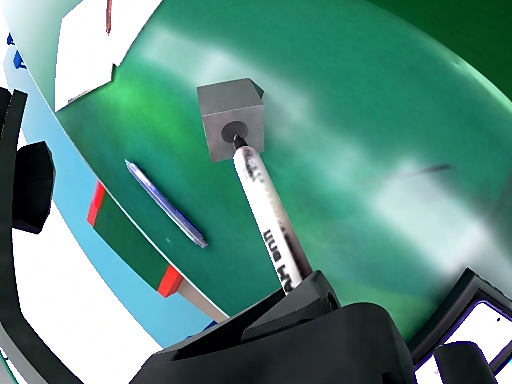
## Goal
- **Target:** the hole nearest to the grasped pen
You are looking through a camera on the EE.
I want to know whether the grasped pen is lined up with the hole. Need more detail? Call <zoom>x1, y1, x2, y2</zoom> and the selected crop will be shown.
<zoom>160, 90, 290, 220</zoom>
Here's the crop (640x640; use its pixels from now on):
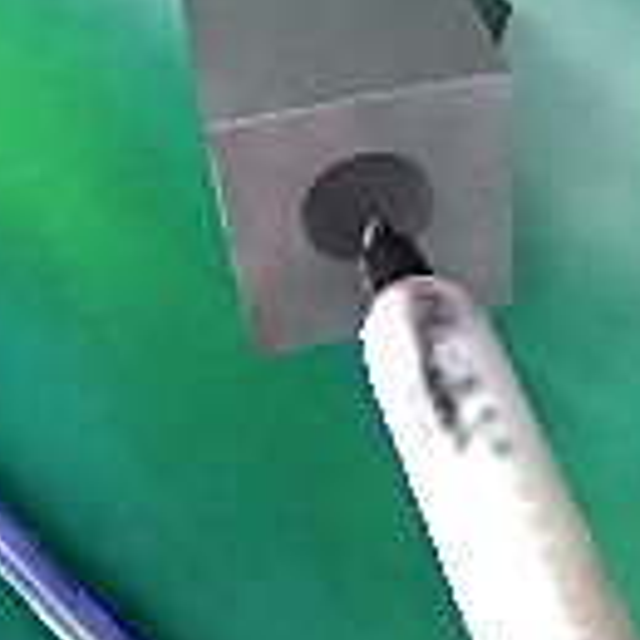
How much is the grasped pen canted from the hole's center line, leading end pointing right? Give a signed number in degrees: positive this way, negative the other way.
-3.5
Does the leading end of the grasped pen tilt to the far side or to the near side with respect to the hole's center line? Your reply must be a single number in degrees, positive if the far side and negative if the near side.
-5.8
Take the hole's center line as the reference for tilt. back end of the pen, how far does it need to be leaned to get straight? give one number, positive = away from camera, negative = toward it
-5.8°
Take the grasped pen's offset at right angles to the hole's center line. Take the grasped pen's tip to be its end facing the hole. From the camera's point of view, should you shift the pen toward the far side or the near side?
The far side
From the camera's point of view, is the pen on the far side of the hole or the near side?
The near side
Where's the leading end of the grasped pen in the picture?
x=376, y=223
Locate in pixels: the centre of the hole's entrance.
x=368, y=209
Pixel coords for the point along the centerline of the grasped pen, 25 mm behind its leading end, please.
x=433, y=356
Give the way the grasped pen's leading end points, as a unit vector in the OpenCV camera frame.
[-0.33, -0.79, 0.51]
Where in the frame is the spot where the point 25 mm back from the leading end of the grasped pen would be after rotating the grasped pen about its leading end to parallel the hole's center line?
x=417, y=347
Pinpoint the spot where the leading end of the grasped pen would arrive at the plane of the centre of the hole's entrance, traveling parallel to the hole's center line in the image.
x=366, y=195
